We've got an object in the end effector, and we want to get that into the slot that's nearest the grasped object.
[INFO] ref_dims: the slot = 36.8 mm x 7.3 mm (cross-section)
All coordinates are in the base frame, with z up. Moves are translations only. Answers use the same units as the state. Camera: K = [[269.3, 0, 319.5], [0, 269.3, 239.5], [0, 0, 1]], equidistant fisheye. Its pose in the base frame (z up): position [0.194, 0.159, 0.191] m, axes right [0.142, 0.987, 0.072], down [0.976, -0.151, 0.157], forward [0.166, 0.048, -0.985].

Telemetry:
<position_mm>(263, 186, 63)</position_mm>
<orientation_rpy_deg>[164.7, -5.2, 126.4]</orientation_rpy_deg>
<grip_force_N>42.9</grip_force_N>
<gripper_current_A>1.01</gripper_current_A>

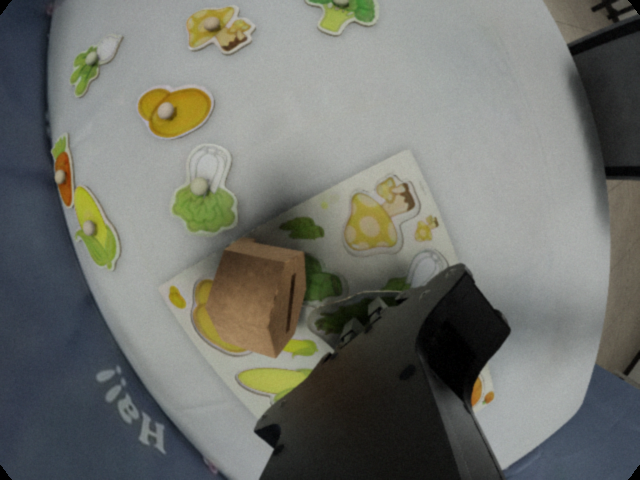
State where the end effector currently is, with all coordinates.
(263, 186, 63)
